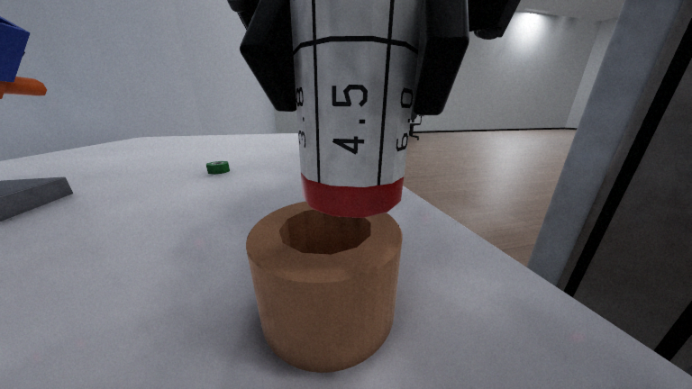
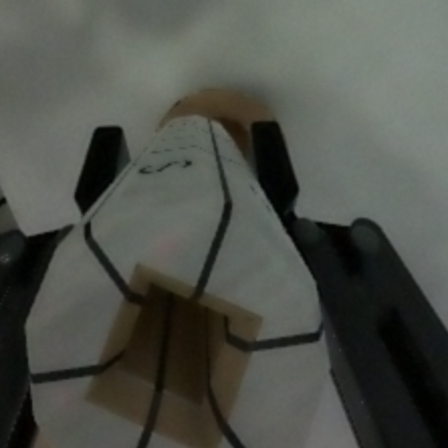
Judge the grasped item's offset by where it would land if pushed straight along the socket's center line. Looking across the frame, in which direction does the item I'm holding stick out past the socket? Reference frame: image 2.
To the left.
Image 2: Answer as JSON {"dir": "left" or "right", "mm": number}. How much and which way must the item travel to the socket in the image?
{"dir": "right", "mm": 11}
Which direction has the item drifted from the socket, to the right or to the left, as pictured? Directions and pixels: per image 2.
It has drifted to the left.
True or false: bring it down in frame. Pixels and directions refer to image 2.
True
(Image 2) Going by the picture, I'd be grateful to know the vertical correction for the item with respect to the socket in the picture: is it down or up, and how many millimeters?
Down, 4 mm
